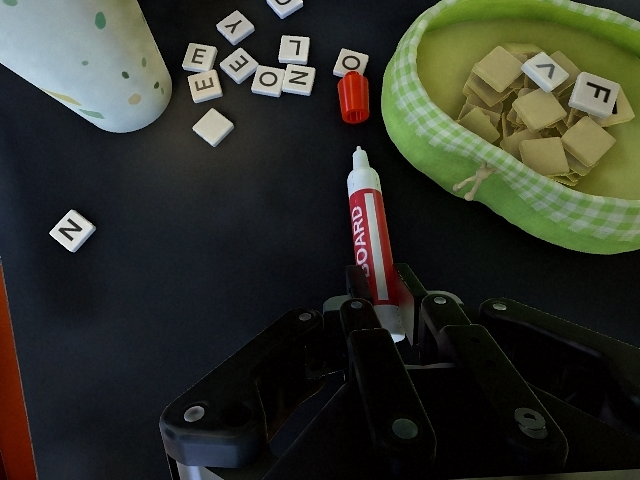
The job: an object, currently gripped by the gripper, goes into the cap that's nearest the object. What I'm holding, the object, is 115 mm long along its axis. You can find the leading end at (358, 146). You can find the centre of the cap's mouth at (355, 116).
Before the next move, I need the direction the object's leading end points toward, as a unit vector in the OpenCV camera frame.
[-0.05, -0.87, 0.49]

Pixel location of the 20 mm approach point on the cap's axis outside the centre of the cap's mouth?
(358, 146)

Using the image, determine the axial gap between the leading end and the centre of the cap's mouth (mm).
18.2 mm

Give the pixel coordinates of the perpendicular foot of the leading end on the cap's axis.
(358, 143)

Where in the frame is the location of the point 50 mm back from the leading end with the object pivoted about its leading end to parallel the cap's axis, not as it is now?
(366, 227)

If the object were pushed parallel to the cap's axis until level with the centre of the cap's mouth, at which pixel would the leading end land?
(356, 119)

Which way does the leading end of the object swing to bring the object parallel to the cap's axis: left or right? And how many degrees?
right, 1.8°

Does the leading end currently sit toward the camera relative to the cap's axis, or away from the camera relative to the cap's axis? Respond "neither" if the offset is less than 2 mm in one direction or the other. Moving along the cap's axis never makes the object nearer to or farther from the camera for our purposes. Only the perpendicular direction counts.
away

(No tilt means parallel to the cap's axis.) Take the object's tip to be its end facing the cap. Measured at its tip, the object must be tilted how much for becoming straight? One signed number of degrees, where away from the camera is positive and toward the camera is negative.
-16.0°

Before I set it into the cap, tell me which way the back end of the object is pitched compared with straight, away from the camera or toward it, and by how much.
Toward the camera by 16.0°
